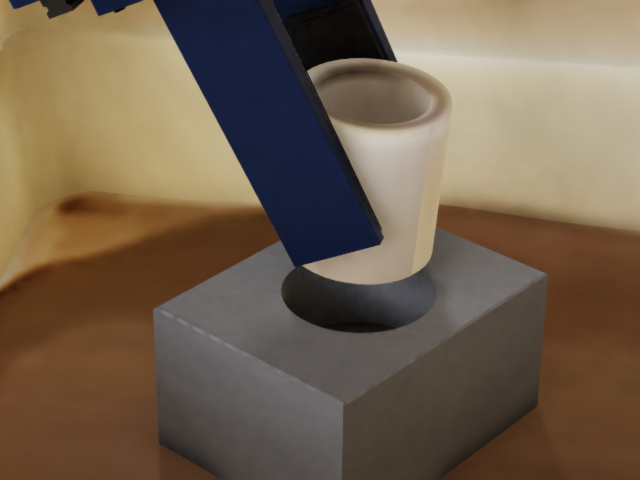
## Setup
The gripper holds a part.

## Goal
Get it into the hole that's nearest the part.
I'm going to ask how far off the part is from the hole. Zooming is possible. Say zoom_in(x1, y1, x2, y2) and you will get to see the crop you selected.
zoom_in(200, 80, 540, 420)
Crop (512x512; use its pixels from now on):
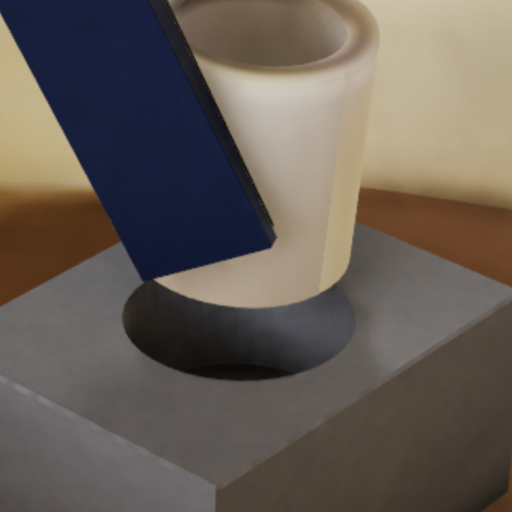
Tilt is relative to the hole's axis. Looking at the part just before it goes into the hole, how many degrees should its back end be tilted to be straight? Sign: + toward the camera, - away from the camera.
-2°
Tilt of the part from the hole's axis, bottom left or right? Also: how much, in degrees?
left, 4 degrees
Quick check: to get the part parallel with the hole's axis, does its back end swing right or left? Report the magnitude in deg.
left, 4 degrees
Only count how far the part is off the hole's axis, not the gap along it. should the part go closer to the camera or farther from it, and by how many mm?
closer to the camera, 11 mm
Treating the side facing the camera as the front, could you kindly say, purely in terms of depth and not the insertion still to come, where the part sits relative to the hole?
Behind it
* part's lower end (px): [237, 247]
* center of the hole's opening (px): [239, 317]
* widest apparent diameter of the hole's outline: 233 px
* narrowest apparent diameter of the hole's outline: 121 px
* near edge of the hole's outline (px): [237, 380]
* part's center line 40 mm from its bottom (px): [258, 59]
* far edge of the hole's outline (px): [240, 258]
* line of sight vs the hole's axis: 59 degrees
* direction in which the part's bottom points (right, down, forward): [-0.08, 0.84, 0.53]
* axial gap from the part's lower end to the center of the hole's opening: 9 mm
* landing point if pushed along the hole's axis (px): [236, 287]
